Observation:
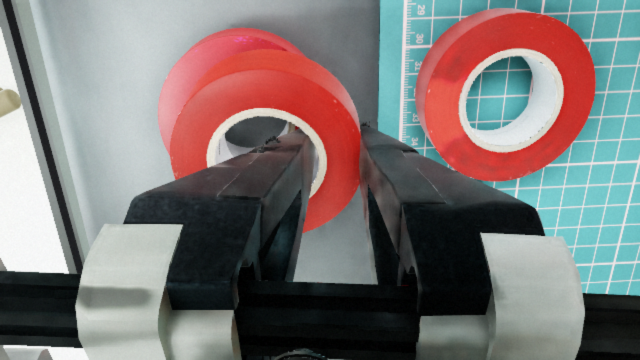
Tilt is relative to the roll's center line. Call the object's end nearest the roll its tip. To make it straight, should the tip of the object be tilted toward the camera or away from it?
The tip should be tilted 8° away from the camera.
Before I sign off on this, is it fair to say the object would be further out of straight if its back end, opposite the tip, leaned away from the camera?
Yes
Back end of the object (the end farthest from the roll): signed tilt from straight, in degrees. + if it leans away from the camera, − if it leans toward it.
8°
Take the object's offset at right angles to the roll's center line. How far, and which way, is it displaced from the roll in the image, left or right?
10.3 mm right
